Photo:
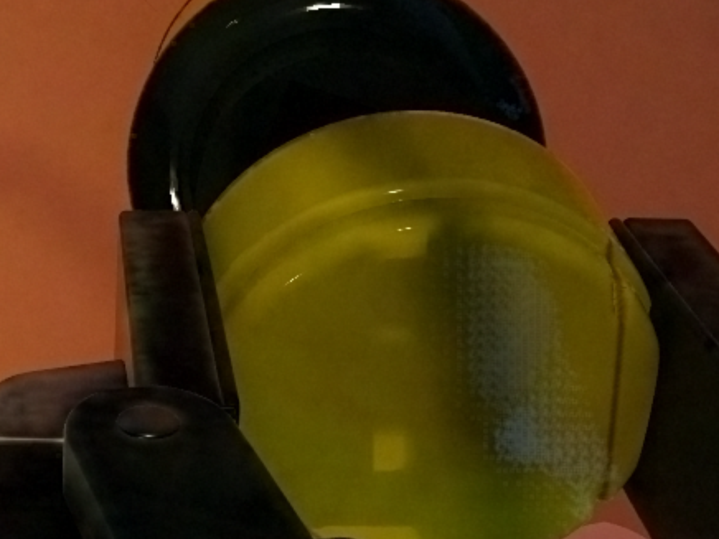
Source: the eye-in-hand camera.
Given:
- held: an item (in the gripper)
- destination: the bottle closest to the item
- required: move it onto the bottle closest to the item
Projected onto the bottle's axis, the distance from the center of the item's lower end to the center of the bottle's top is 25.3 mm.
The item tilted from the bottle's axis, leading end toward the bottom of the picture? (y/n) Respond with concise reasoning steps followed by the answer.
Leading end at (393, 298)
10 mm back along its center line: (413, 365)
If it were straight, that would be at (404, 322)
The difference has a component of 44.6 px toward the bottom of the picture
At about 11.33 px/mm, that's 44.6 / 11.33 = 3.9 mm
Its rear end leans asin(3.9 / 10) = 23° that way, so its leading end points toward the top of the picture
So: No
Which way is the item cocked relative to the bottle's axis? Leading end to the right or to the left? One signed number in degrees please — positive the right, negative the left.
-6
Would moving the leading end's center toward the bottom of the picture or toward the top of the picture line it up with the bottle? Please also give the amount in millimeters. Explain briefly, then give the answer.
Leading end at (393, 298), bottle at (350, 205)
Gap along the axis ≈ 25.3 mm
Pushed straight on, it lands at (370, 247)
Its miss has a component of 41.5 px toward the bottom of the picture
Scale that way ≈ 9.37 px/mm
Offset = 41.5 / 9.37 = 4.4 mm
So: Up, 4.4 mm
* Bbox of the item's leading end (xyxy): [177, 111, 613, 465]
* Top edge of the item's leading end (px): (416, 109)
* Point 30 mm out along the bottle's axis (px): (375, 259)
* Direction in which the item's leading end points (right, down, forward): [0.02, -0.48, 0.88]
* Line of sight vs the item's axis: 37°
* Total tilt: 24°
